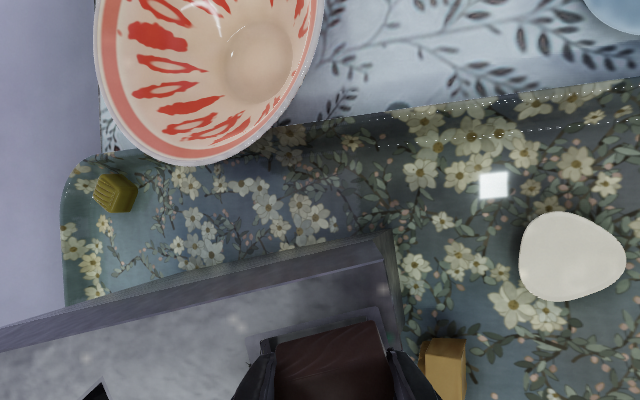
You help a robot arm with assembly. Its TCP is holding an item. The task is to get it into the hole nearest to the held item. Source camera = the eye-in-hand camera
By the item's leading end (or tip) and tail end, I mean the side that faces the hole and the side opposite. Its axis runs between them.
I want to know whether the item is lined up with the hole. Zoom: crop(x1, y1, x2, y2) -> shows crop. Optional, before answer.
crop(240, 160, 480, 400)
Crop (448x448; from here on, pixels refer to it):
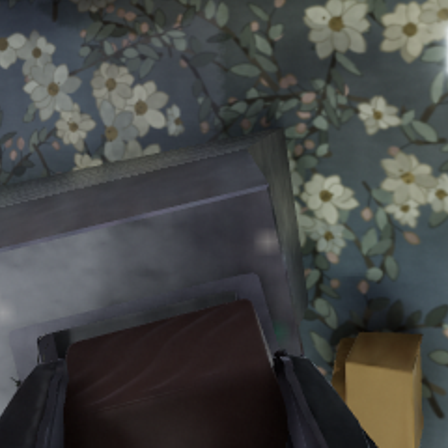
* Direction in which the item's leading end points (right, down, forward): [0.02, -0.14, 0.99]
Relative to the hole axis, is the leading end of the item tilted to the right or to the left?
Right
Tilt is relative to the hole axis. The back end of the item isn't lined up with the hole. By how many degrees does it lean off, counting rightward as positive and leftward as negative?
-3°
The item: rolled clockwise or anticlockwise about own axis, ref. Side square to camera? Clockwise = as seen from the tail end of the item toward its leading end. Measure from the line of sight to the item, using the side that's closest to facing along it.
Anticlockwise
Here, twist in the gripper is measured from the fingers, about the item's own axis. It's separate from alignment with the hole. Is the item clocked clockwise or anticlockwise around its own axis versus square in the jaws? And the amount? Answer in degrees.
Anticlockwise, 14°
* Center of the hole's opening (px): [147, 360]
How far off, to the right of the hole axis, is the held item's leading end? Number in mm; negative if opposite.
4.0
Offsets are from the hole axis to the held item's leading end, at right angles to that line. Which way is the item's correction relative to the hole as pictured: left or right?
Left
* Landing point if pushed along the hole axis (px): [168, 343]
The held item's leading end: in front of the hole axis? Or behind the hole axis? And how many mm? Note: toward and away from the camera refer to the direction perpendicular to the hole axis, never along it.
In front, 3.0 mm
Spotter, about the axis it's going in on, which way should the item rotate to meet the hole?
Clockwise
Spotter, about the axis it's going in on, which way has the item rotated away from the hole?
Counterclockwise
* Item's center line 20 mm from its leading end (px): [172, 436]
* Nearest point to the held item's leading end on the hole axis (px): [148, 371]
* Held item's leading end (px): [170, 354]
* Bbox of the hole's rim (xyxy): [30, 287, 262, 430]
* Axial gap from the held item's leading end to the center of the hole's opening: 3.1 mm
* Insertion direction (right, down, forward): [-0.04, -0.19, 0.98]
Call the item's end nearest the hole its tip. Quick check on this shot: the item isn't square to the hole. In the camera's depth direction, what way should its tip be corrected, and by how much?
Toward the camera, 3°
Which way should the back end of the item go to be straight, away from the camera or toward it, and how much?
Away from the camera, 3 degrees.
